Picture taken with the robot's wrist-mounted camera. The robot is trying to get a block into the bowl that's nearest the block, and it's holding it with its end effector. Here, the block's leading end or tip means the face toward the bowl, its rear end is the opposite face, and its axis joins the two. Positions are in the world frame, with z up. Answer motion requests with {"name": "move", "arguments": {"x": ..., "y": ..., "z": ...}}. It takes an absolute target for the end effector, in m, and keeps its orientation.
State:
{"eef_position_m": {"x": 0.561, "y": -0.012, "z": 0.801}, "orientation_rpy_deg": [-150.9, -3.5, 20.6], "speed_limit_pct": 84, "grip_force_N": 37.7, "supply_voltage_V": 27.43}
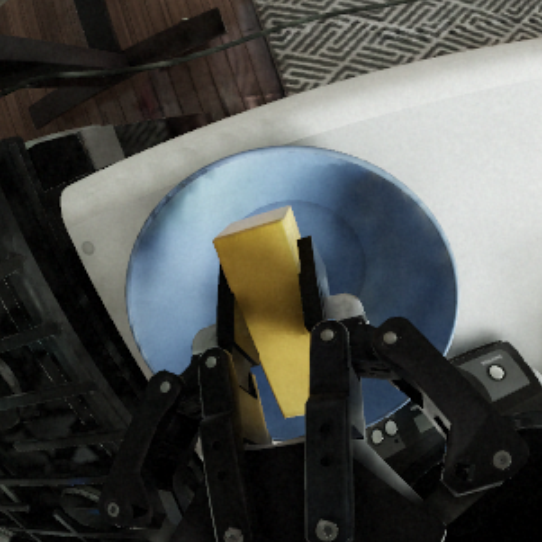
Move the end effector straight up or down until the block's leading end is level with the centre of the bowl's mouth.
{"name": "move", "arguments": {"x": 0.561, "y": -0.012, "z": 0.789}}
